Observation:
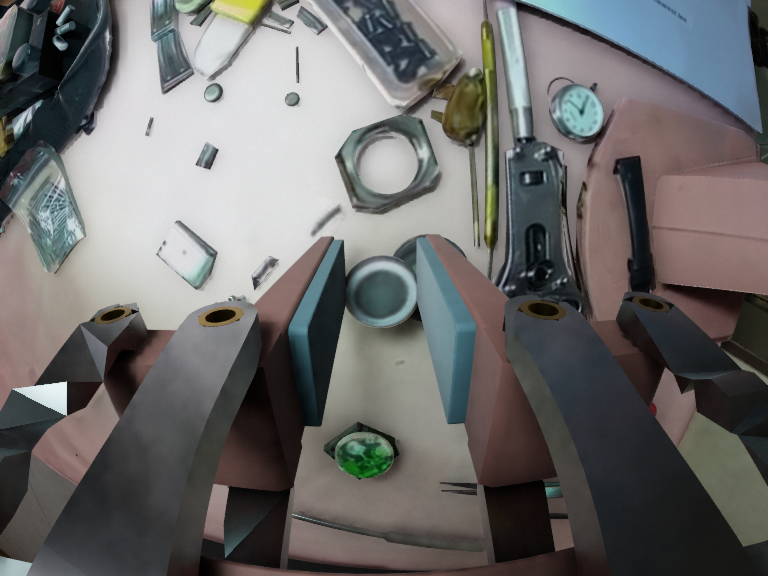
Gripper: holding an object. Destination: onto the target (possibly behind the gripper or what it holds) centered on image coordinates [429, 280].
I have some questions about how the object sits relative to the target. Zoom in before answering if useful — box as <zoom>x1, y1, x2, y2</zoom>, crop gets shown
<zoom>230, 120, 530, 420</zoom>
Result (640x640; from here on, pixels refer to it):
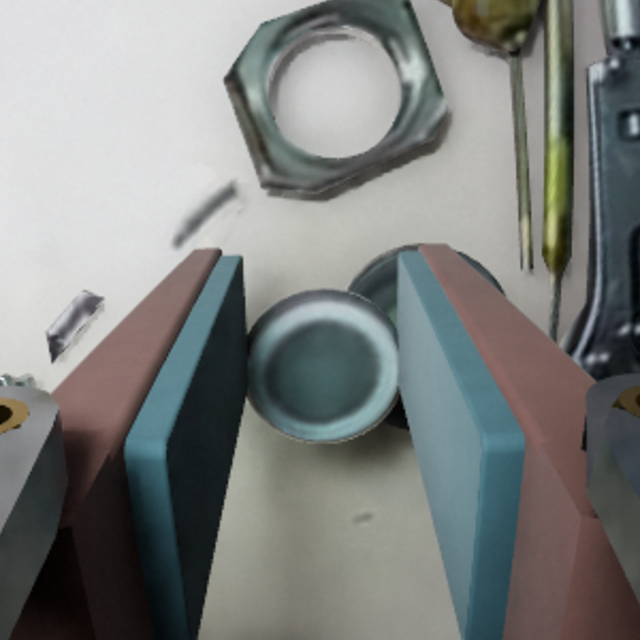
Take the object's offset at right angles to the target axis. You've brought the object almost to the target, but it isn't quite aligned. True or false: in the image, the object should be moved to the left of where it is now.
False
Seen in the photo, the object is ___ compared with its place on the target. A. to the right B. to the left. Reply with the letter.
B
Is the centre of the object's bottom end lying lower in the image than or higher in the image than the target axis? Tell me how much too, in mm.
0.6 mm higher
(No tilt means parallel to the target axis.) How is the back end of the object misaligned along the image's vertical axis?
Tilted down
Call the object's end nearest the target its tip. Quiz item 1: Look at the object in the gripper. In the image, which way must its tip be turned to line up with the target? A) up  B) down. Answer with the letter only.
B
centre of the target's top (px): (426, 342)
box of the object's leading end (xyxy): [242, 287, 404, 437]
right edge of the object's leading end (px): (404, 364)
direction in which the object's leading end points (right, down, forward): [-0.02, -0.34, 0.94]
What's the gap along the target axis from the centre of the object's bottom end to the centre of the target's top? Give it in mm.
Can't tell exactly when looking along the axis: roughly 12 to 27 mm. A side view would settle it.
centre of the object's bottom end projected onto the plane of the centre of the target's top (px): (322, 338)
